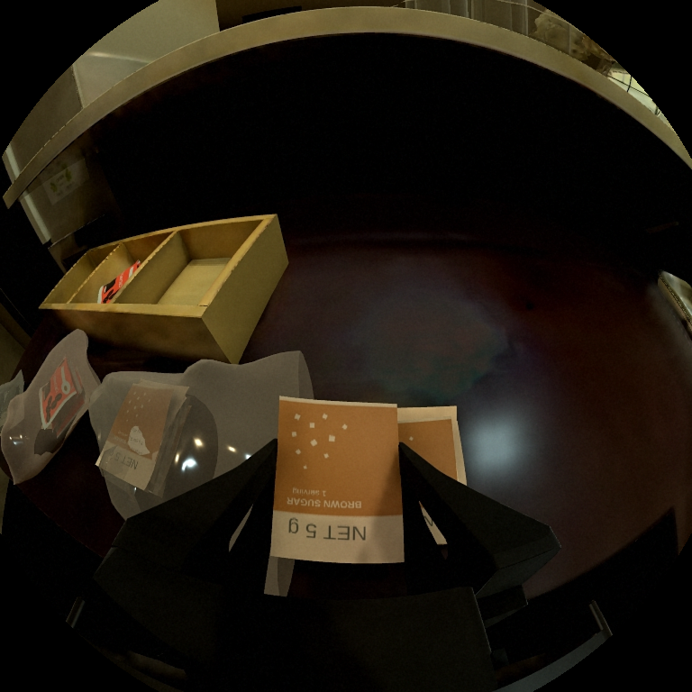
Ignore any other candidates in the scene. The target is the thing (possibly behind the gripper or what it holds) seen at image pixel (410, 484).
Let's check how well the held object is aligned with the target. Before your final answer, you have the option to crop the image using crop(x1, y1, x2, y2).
crop(160, 310, 500, 650)
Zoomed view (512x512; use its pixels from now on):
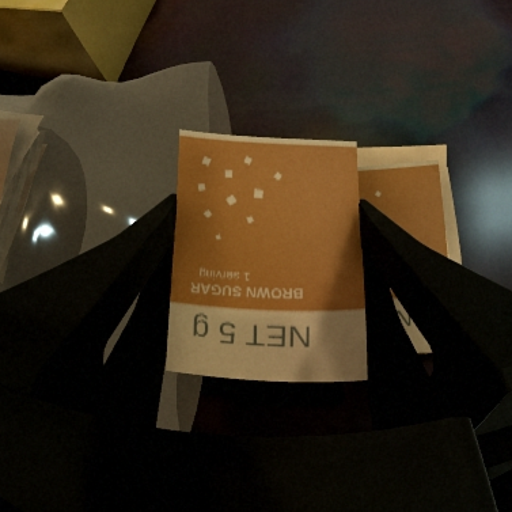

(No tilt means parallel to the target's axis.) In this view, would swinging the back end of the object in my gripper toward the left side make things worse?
No

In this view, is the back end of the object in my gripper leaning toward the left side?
No

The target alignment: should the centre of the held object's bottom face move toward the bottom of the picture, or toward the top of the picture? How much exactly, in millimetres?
0.4 mm up

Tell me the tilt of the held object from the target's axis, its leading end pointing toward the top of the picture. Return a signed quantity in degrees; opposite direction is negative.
4
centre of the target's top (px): [377, 262]
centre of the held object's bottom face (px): [279, 258]
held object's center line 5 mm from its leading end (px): [280, 256]
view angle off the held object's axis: 5 deg
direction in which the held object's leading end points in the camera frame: [-0.02, 0.56, 0.83]

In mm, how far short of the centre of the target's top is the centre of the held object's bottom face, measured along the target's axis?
Unclear when looking along the axis: probably 19 to 34 mm. A look from the side would help.
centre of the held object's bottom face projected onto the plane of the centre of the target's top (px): [284, 268]
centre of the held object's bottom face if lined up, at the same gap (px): [390, 251]
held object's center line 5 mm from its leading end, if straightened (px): [278, 255]
